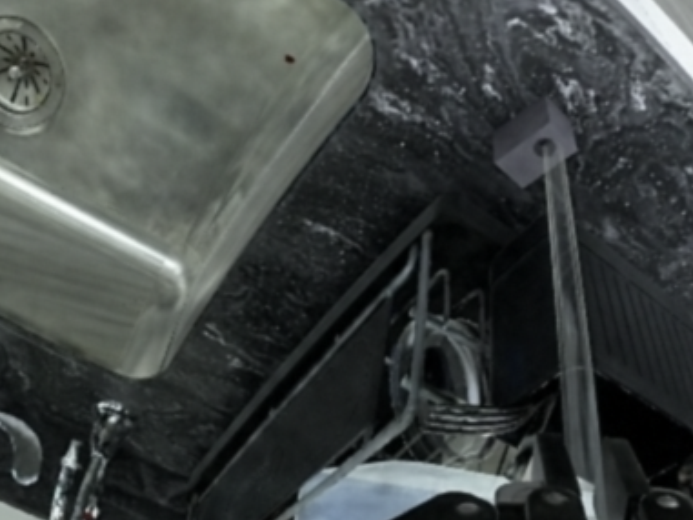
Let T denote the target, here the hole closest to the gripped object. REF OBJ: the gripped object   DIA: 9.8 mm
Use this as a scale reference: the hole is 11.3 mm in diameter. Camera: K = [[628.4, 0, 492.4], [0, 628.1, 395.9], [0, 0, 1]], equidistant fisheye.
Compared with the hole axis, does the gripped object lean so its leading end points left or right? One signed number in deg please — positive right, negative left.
1
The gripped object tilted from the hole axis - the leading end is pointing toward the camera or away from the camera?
away
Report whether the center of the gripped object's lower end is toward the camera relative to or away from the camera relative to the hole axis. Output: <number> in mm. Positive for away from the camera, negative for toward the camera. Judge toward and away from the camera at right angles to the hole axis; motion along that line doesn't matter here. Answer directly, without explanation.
-0.1
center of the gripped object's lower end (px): (552, 149)
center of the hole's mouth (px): (544, 148)
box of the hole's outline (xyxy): [533, 138, 555, 157]
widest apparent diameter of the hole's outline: 23 px
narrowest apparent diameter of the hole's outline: 19 px
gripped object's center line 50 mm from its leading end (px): (558, 199)
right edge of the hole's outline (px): (555, 146)
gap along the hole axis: 2.5 mm
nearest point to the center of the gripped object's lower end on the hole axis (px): (544, 150)
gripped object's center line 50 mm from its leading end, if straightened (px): (562, 207)
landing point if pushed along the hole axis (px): (552, 146)
